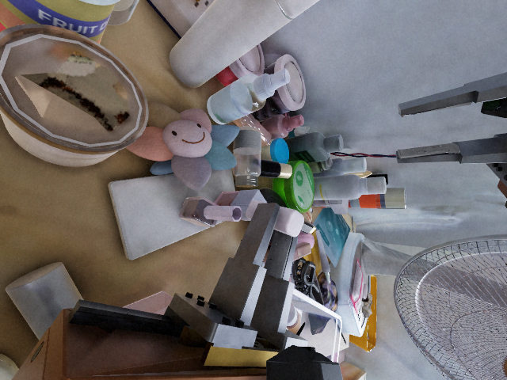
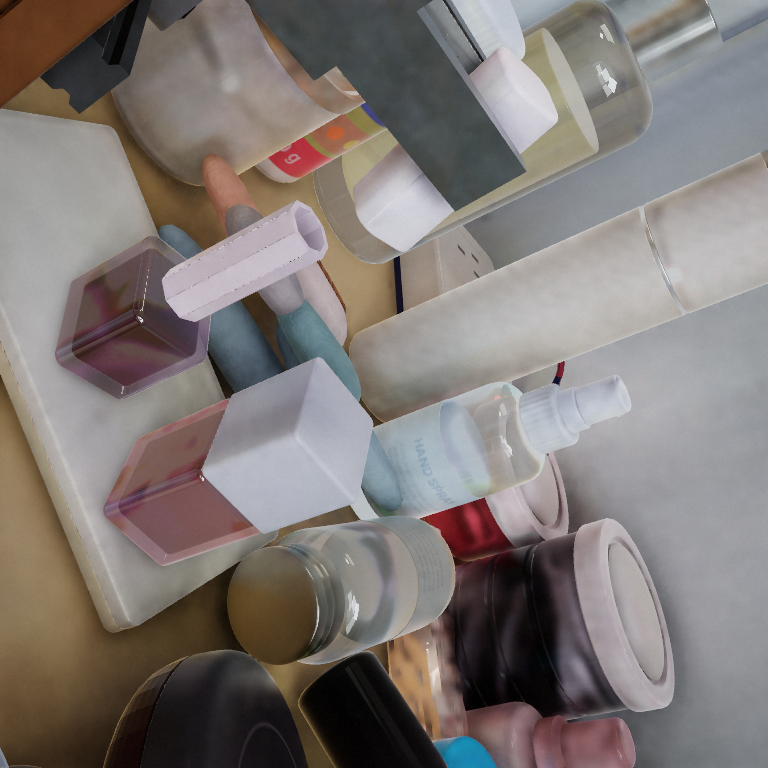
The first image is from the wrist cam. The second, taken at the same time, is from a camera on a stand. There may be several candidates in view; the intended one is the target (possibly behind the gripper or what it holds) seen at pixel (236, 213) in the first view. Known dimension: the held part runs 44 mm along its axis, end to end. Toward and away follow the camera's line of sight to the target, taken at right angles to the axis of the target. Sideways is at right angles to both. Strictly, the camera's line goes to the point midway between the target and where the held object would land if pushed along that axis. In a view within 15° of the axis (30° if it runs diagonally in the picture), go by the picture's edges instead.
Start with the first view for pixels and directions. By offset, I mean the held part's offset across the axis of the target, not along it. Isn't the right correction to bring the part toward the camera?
Yes

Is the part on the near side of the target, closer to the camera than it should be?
No

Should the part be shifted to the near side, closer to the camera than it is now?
Yes

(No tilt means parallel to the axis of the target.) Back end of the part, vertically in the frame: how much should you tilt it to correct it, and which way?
10°, up

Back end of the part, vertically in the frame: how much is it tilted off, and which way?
10°, down

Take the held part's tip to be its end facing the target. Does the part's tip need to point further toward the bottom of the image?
Yes

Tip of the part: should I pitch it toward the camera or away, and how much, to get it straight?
Toward, 10°

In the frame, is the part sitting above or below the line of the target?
Above

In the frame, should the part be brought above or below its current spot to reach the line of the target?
Below
